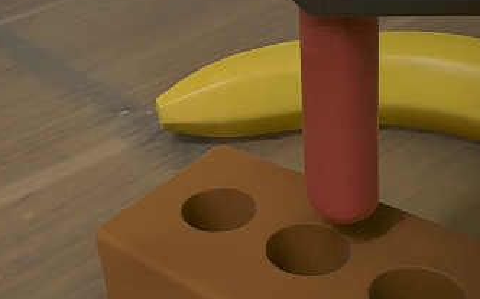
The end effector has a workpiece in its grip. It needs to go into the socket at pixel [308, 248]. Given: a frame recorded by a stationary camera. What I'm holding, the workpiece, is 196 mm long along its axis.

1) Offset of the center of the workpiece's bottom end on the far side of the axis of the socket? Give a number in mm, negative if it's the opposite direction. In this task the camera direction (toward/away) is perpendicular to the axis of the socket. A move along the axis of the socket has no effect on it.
6
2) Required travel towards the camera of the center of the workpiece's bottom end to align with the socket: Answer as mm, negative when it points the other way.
6
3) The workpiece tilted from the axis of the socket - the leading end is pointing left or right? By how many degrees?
left, 0.4 deg
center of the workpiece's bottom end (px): (341, 213)
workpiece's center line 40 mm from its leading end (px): (349, 62)
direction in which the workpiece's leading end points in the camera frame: [0.11, 0.81, 0.58]
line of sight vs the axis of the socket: 50.2 deg
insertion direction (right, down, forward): [0.12, 0.82, 0.56]
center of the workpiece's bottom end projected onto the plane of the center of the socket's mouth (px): (340, 232)
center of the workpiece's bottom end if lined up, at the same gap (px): (308, 228)
